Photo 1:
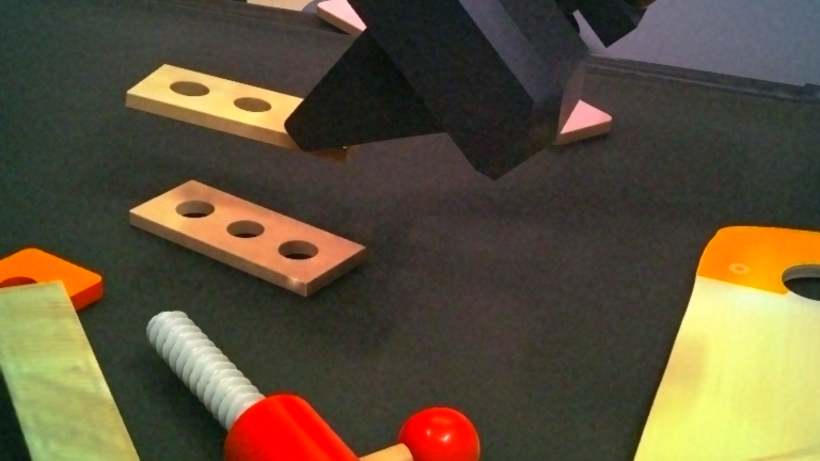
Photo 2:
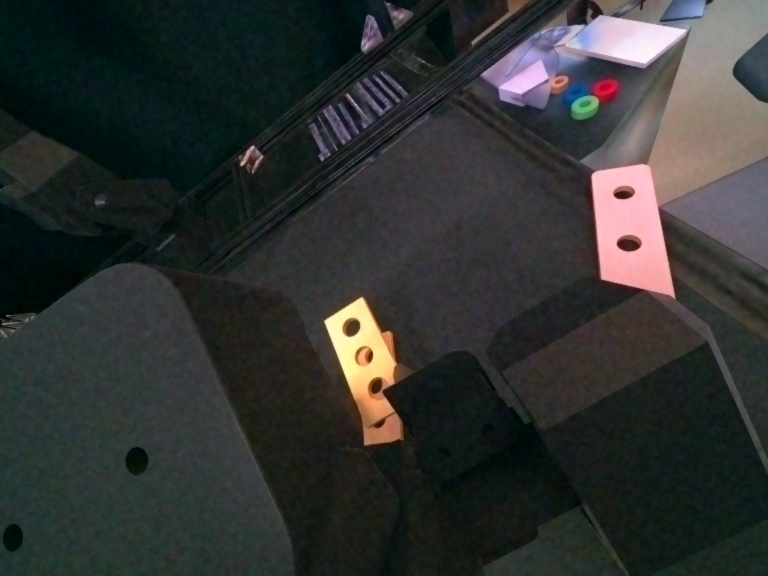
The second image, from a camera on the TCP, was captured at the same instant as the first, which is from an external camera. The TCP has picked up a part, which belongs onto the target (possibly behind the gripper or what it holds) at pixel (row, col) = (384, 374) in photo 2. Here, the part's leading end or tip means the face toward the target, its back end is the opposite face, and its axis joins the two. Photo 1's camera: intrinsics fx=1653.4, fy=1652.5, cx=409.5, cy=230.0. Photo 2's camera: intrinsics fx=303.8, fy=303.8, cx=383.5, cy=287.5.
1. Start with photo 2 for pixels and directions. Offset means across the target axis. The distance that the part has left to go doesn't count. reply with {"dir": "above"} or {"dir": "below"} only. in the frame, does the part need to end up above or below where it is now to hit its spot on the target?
{"dir": "below"}
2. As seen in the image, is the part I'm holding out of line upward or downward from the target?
upward
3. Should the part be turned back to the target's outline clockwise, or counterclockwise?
clockwise
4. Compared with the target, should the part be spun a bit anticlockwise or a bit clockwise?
clockwise
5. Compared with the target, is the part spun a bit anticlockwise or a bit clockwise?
anticlockwise
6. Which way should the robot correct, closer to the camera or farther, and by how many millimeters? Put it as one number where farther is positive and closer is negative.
+5.1 mm
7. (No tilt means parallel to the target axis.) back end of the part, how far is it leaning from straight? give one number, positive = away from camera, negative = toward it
-6°
